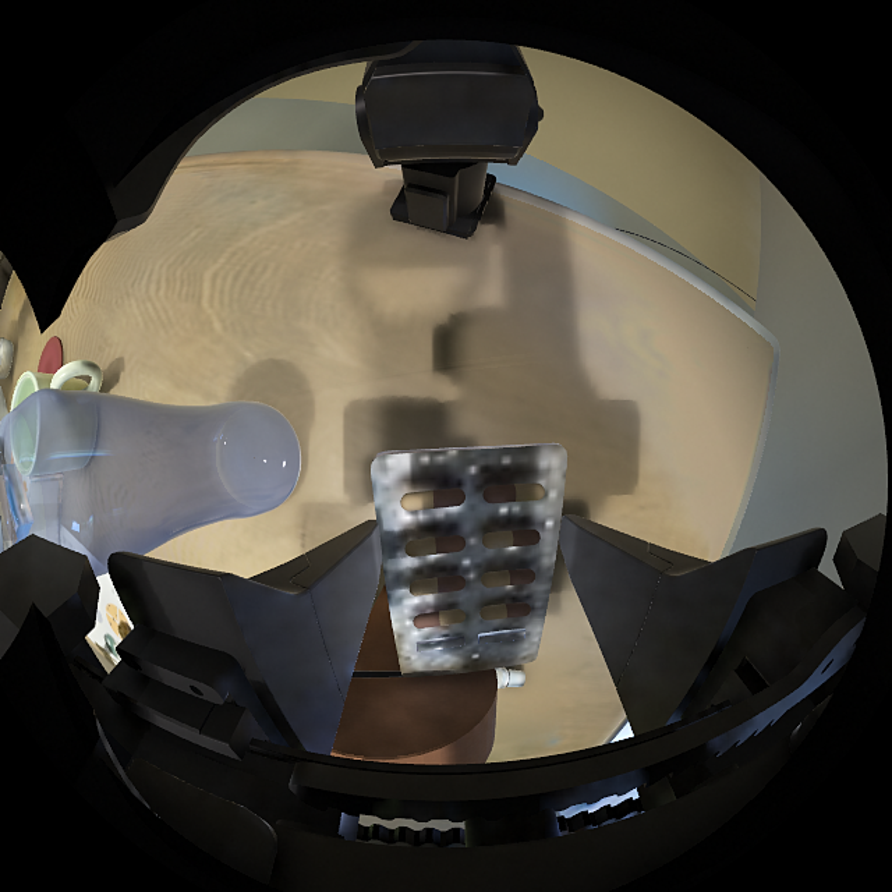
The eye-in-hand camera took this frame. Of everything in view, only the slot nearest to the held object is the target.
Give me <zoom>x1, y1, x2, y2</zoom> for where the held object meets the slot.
<zoom>180, 402, 670, 892</zoom>
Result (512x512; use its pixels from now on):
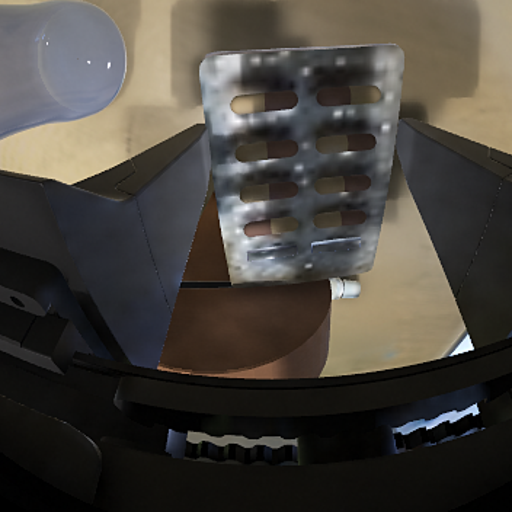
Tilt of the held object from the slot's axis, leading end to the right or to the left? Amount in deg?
right, 1°
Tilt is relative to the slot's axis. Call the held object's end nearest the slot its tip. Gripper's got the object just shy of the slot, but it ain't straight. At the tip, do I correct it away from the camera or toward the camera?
Toward
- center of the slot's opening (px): (214, 285)
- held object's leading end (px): (303, 281)
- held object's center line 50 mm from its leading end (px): (305, 196)
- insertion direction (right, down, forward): [0.04, 1.00, 0.04]
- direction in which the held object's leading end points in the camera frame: [0.03, 0.95, 0.30]
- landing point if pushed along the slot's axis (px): (303, 285)
